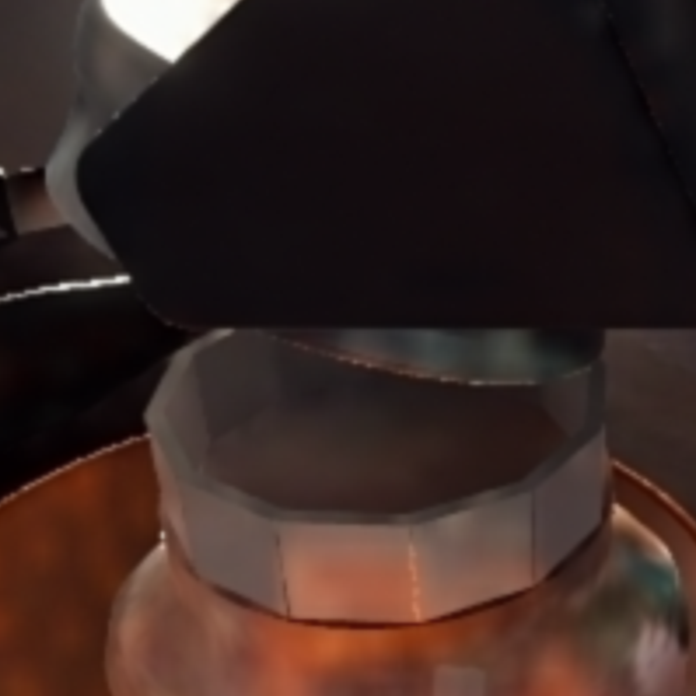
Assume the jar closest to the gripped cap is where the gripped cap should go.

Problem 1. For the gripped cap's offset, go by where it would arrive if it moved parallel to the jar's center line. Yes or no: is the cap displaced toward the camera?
No
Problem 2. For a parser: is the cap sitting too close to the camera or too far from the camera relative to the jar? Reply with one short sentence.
It is too far from the camera.
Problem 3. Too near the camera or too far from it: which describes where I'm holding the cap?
Too far from it.
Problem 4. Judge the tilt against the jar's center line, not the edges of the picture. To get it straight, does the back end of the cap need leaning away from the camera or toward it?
Toward the camera
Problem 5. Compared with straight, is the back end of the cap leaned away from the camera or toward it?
Away from the camera
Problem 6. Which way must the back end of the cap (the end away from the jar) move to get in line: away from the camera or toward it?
Toward it
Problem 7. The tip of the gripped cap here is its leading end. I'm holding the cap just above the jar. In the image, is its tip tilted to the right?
No
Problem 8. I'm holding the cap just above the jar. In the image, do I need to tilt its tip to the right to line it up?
Yes
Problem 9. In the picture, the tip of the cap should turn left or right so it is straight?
right
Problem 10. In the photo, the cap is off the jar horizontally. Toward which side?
The left side
